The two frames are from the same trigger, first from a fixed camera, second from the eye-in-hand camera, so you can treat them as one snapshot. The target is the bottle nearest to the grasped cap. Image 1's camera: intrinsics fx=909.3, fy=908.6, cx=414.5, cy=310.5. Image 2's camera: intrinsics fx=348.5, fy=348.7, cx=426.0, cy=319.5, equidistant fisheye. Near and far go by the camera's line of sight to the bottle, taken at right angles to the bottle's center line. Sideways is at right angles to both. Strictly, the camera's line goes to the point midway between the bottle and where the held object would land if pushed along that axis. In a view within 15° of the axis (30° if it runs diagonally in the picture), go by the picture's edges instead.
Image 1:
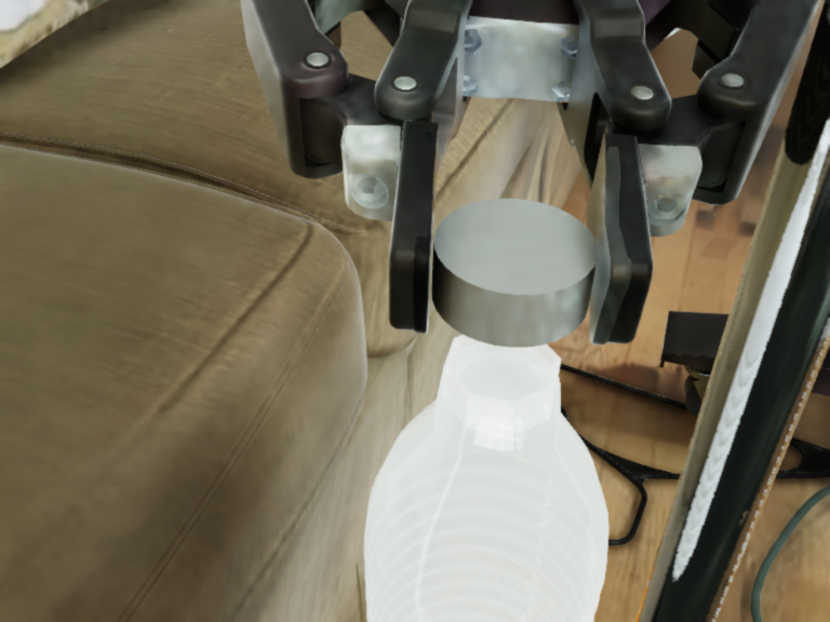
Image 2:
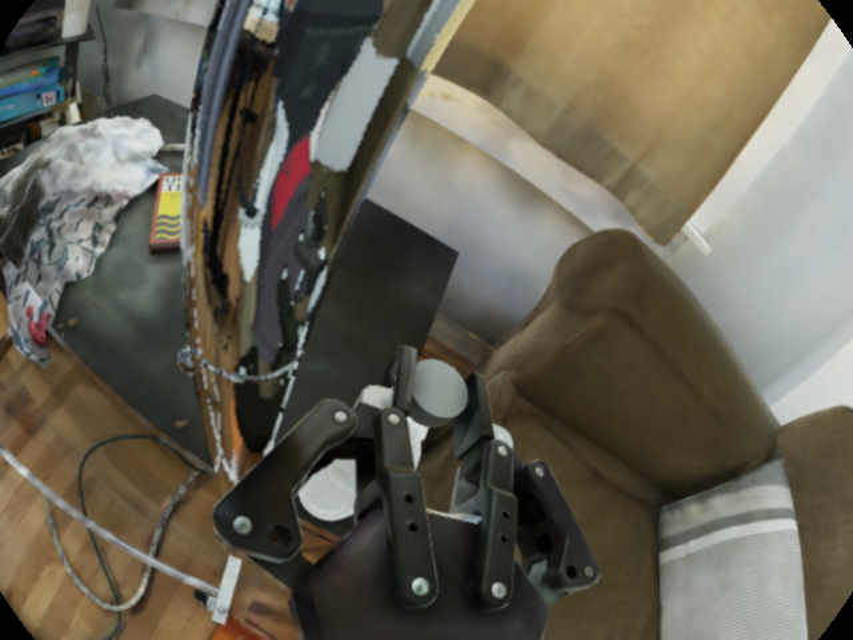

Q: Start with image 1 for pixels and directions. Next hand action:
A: Move the grasped cap 3.0 mm away from the viewer. Then slide it straight on.
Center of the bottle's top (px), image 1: (502, 363)
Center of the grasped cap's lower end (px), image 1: (509, 294)
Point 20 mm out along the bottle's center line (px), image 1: (510, 288)
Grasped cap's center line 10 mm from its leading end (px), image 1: (514, 252)
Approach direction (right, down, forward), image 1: [-0.01, 0.75, 0.66]
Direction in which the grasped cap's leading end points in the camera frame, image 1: [-0.02, 0.76, 0.64]
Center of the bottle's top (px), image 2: (408, 421)
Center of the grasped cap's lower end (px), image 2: (427, 398)
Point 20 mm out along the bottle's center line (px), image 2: (426, 404)
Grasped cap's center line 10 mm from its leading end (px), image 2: (437, 389)
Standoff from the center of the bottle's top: 21.0 mm
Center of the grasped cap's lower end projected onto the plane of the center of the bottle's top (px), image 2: (409, 416)
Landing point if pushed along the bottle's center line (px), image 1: (501, 373)
